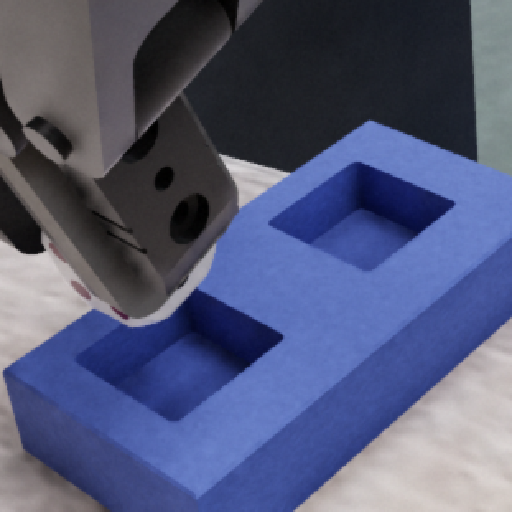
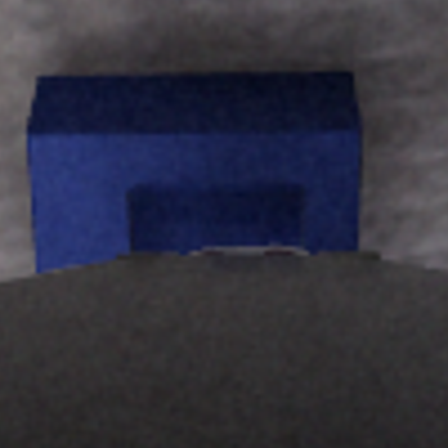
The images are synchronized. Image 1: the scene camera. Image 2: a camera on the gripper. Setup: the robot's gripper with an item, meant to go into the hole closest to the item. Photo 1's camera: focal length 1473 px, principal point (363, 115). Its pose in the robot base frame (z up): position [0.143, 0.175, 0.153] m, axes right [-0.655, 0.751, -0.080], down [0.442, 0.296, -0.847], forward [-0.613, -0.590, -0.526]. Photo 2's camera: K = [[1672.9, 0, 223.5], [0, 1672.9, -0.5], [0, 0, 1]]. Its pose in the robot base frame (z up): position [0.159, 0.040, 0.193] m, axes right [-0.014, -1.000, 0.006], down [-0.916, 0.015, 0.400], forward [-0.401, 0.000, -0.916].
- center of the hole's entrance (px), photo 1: (179, 348)
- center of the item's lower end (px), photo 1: (149, 277)
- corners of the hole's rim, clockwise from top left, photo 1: (70, 359), (183, 280), (287, 336), (174, 424)
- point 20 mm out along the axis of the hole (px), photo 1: (157, 234)
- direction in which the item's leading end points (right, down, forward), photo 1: [0.24, 0.71, 0.66]
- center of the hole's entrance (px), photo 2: (217, 260)
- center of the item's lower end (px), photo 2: (247, 310)
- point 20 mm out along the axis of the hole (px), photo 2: (218, 357)
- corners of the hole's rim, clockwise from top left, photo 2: (126, 185), (306, 182), (305, 333), (132, 336)
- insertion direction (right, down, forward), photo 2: [-0.01, -0.40, 0.92]
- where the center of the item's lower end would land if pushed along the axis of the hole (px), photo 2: (245, 258)
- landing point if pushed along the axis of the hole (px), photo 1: (161, 339)

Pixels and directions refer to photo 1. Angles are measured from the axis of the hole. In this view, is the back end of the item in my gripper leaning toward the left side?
Yes

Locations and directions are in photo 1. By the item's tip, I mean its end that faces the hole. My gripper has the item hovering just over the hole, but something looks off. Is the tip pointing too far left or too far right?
Too far right.

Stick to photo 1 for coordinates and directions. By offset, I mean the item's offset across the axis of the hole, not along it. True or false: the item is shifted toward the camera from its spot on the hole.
False

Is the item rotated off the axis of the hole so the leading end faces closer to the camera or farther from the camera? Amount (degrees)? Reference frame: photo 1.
farther, 9 degrees

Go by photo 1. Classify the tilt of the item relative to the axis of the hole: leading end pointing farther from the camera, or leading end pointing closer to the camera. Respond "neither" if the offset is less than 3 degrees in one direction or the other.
farther

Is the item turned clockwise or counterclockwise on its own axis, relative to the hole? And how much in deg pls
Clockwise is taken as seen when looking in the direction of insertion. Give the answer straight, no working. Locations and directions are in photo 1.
counterclockwise, 2 degrees

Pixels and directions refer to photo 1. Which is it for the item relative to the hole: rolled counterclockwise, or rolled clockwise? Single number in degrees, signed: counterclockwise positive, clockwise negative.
2

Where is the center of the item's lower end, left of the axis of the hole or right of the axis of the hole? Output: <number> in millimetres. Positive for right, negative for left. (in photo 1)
-2.2

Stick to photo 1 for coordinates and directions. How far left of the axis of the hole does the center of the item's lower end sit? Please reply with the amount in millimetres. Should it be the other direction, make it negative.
2.2
